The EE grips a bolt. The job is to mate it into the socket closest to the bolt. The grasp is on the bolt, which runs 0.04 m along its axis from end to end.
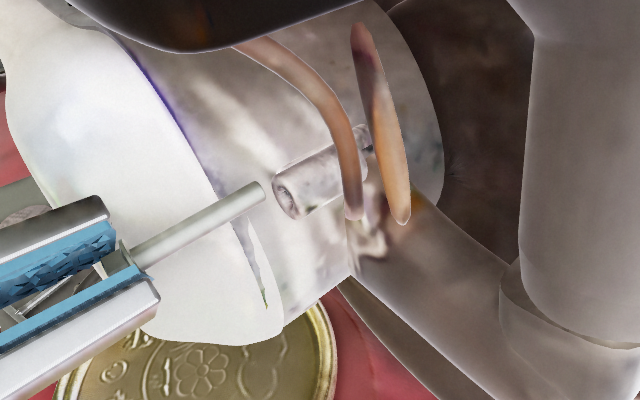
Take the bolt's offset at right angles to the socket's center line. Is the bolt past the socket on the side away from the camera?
No
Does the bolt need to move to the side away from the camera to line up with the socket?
Yes
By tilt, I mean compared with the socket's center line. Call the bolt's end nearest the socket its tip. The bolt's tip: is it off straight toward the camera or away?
Toward, by 6°.
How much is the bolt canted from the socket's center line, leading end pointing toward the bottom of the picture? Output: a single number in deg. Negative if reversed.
-2
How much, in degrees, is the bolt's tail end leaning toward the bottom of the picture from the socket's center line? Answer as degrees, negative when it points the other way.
+2
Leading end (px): (261, 189)
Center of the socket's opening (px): (285, 198)
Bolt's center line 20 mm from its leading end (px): (191, 229)
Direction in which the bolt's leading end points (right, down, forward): [0.80, -0.49, 0.35]
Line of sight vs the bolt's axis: 76°
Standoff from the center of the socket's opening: 7.1 mm
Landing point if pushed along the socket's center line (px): (283, 178)
